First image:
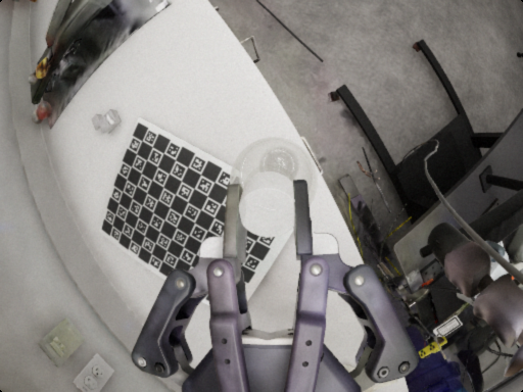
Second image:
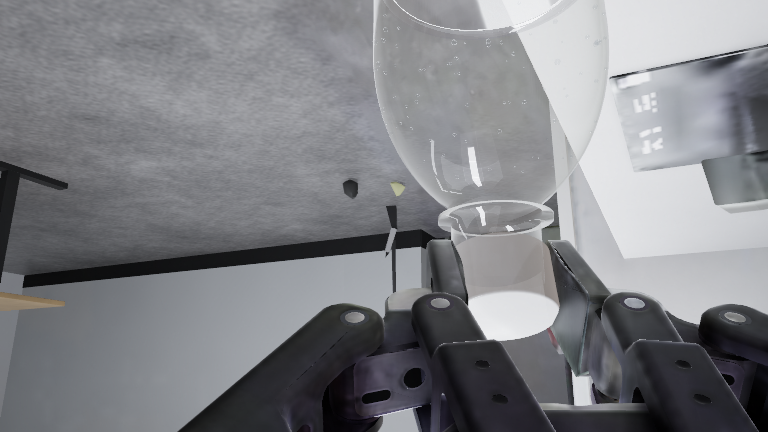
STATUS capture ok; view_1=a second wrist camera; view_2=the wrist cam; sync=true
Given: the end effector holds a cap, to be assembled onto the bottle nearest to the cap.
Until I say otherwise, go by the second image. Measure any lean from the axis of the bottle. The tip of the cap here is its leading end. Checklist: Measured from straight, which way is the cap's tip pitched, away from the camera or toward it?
The tip is pitched 19.4° away from the camera.
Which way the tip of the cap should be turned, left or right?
It should be turned to the right.
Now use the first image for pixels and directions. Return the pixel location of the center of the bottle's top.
[270, 191]
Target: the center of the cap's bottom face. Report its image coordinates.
[269, 196]
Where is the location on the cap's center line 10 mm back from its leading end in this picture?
[268, 206]
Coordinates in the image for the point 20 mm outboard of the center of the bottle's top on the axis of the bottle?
[268, 198]
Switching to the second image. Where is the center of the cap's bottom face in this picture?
[497, 261]
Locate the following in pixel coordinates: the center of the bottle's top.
[495, 224]
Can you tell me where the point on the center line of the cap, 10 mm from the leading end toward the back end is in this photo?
[501, 292]
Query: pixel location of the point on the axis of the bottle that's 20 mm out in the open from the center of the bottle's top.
[498, 292]
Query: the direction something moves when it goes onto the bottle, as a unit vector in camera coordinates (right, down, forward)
[0.00, -0.96, 0.28]
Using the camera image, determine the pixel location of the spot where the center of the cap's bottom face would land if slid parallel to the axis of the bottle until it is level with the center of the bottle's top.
[495, 223]
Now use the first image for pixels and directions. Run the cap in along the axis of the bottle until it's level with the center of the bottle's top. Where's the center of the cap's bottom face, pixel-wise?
[270, 192]
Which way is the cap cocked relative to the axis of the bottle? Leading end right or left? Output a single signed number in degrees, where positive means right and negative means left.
-1.4
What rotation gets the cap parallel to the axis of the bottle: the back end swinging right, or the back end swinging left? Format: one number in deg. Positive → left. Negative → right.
1.4
